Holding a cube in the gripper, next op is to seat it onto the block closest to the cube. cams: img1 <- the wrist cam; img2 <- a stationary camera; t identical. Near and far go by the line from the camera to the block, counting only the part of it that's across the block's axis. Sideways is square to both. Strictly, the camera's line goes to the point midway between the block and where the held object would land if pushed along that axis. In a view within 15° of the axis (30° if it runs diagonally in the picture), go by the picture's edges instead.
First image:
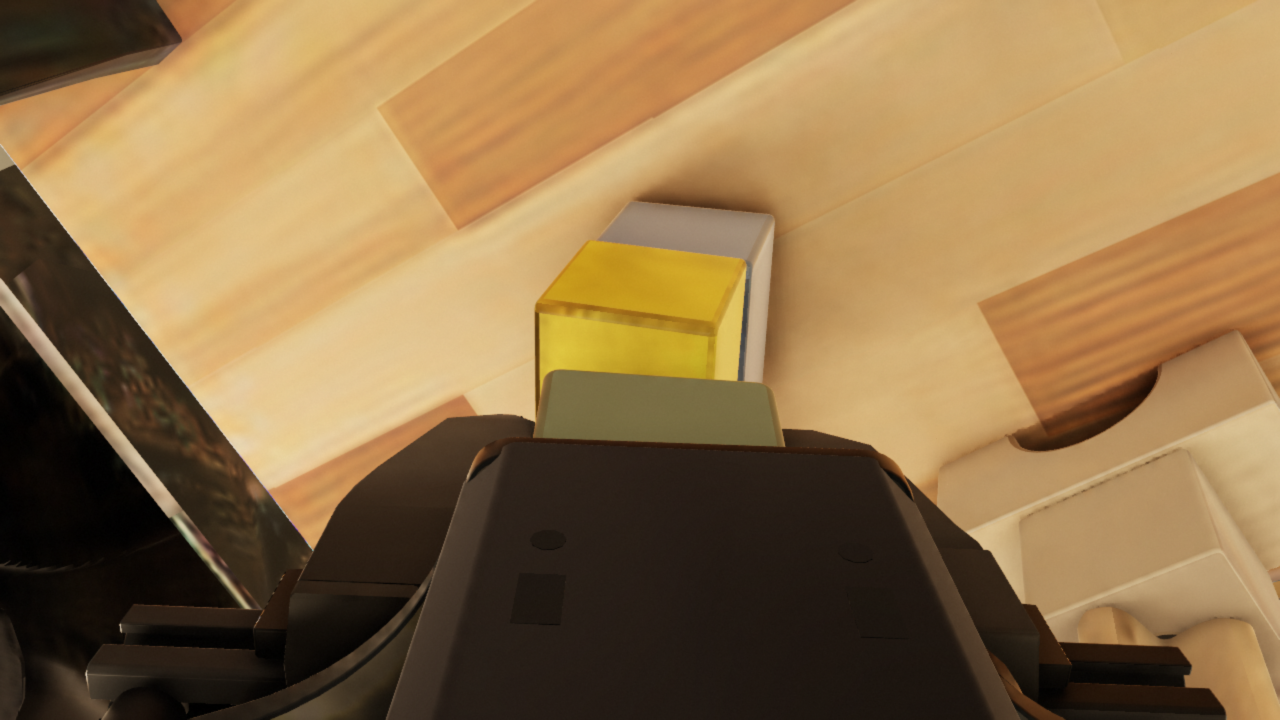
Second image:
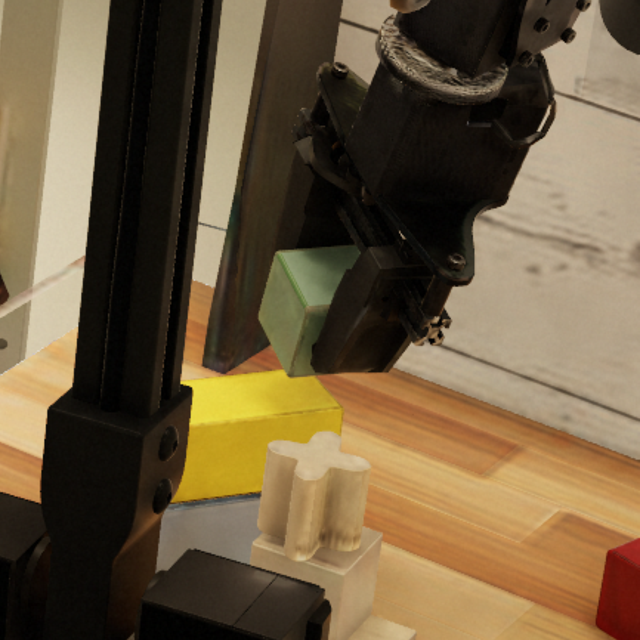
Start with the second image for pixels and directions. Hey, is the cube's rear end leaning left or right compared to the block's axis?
Right
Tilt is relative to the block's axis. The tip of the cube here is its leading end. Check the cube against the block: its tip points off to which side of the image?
Left
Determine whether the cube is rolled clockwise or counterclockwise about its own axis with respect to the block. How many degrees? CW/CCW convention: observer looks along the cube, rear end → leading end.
Clockwise, 2 degrees
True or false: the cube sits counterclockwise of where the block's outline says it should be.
False.
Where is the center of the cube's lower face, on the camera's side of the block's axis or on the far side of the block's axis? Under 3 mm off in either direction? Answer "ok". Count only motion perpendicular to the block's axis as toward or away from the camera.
ok
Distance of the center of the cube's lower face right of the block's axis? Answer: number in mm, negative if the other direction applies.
20.9
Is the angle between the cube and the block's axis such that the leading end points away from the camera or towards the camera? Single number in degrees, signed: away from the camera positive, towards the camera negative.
13
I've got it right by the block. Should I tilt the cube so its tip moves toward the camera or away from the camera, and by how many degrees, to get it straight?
Tip toward the camera, 13°
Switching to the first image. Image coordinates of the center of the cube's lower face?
(650, 467)
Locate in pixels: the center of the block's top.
(617, 486)
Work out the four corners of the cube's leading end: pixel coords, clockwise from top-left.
(545, 364), (772, 379), (746, 561), (538, 548)
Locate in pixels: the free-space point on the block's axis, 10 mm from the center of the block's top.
(599, 520)
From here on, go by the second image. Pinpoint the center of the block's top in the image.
(240, 395)
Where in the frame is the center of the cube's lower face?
(314, 345)
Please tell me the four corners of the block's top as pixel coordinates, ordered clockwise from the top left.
(134, 384), (307, 364), (346, 407), (171, 428)
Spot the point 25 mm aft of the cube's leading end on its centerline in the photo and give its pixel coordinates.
(332, 285)
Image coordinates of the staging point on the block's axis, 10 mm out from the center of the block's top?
(244, 368)
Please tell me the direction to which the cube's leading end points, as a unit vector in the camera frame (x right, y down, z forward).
[-0.17, 0.74, 0.64]
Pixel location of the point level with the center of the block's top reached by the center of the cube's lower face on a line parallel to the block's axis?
(306, 404)
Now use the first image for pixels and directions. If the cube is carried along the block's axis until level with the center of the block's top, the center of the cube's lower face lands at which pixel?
(685, 395)
